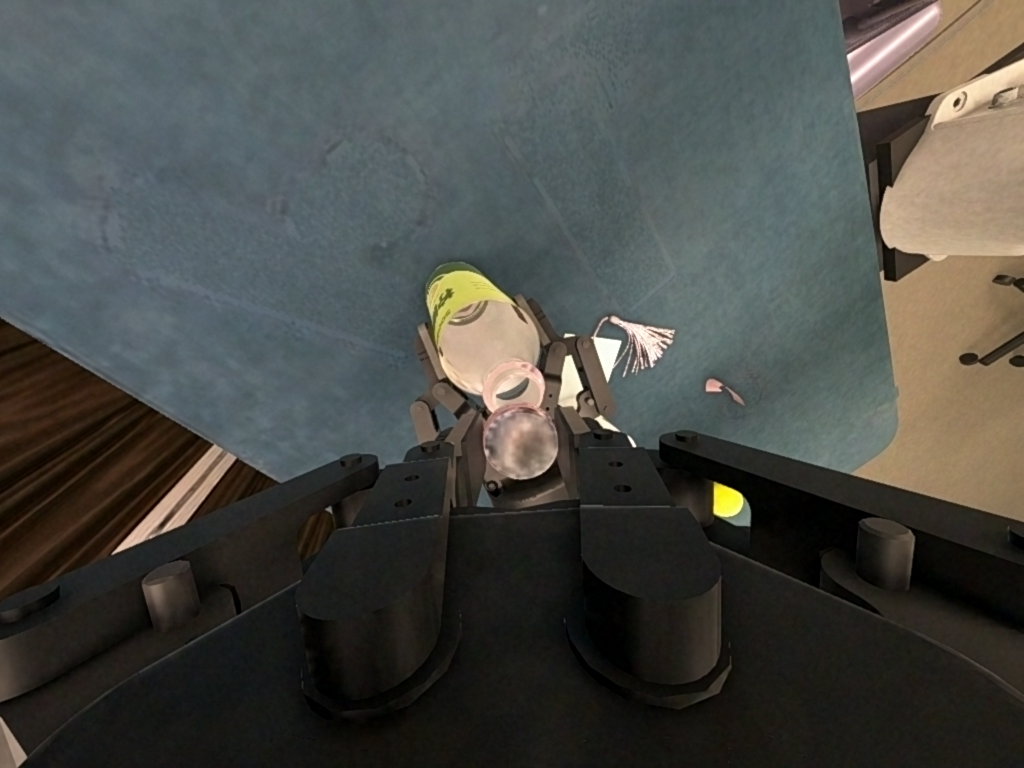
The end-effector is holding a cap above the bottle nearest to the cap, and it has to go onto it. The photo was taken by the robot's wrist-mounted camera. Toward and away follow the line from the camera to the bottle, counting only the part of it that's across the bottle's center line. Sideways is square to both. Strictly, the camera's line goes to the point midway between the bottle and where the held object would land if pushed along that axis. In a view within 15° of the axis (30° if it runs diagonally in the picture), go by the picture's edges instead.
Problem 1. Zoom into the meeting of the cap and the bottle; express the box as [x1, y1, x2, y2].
[460, 350, 600, 490]
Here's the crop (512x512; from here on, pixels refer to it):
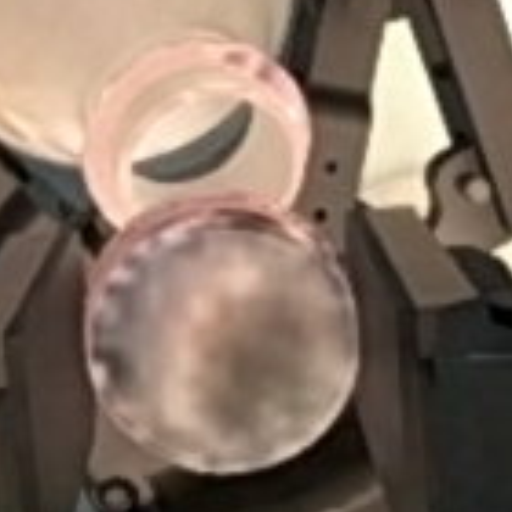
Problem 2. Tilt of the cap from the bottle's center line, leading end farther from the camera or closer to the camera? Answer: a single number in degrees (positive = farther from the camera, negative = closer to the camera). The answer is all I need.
20
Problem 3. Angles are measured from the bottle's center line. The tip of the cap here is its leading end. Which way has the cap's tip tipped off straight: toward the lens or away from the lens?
Away from the lens, by 20°.
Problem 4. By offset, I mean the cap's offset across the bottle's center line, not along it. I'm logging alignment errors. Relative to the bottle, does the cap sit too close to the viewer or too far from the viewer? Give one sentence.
It sits too close to the viewer.
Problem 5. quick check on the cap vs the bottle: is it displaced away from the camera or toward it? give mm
toward the camera, 3 mm
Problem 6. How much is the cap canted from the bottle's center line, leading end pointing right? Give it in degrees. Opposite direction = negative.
6
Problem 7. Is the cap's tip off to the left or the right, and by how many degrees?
The right, 6°
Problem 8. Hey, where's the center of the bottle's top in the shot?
(212, 173)
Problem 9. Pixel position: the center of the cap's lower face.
(218, 318)
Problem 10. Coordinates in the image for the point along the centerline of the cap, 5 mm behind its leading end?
(218, 334)
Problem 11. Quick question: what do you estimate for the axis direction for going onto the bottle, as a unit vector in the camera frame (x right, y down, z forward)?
[-0.21, -0.42, 0.88]
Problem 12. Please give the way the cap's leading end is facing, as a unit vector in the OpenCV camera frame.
[0.02, -0.17, 0.98]
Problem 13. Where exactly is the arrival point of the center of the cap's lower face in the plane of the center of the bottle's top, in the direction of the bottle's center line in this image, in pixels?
(159, 174)
